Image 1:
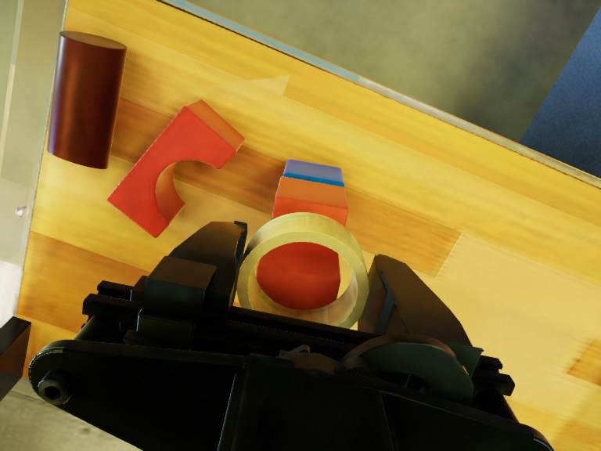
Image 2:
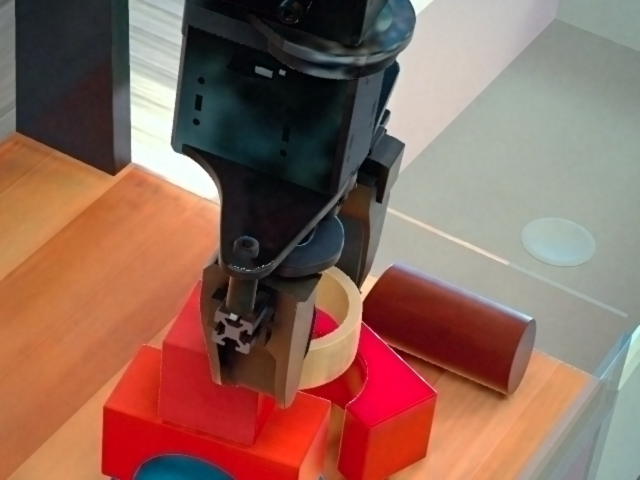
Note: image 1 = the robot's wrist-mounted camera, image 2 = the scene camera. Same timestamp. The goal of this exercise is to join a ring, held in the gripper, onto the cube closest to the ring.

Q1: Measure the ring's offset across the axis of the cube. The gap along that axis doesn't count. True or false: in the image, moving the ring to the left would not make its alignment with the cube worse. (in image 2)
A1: True

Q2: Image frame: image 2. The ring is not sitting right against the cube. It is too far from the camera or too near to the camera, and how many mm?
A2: Too near to the camera, by 6 mm.

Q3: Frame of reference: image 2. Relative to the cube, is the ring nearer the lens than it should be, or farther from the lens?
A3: Nearer
